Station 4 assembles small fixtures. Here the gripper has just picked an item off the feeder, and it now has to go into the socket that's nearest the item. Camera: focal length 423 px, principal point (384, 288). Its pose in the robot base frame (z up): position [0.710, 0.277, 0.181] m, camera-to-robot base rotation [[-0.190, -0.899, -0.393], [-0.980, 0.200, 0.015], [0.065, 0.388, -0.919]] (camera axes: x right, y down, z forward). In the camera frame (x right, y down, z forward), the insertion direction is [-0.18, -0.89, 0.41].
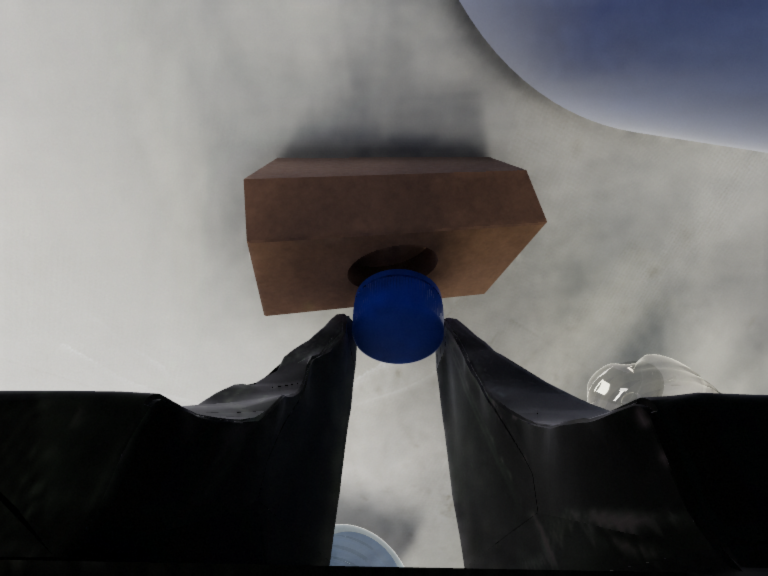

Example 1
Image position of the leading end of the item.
(398, 302)

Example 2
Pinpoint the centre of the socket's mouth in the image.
(392, 269)

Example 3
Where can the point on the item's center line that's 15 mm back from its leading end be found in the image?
(398, 336)

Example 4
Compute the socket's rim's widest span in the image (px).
92 px

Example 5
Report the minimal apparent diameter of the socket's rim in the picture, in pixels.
41 px

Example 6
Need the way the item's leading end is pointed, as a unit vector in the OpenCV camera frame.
[0.02, -0.68, 0.73]

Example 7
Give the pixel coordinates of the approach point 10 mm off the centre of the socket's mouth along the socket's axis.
(398, 296)

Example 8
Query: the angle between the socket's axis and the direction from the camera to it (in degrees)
64 degrees

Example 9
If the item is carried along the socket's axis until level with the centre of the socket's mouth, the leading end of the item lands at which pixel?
(393, 278)

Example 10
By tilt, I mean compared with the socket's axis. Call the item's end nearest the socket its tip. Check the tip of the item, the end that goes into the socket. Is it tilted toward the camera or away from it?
Away from it

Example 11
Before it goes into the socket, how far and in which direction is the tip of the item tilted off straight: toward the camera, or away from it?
24° away from the camera

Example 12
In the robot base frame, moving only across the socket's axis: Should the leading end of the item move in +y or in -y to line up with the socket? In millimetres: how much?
-y, 0.4 mm

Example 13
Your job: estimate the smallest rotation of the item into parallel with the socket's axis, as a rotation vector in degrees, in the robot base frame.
[6, -24, 6]

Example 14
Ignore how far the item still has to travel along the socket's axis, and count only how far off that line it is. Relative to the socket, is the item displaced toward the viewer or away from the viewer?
Away from the viewer

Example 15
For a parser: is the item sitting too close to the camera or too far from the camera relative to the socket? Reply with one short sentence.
It is too far from the camera.

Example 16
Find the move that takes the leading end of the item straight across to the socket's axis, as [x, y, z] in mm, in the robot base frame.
[5.2, -0.4, 4.8]
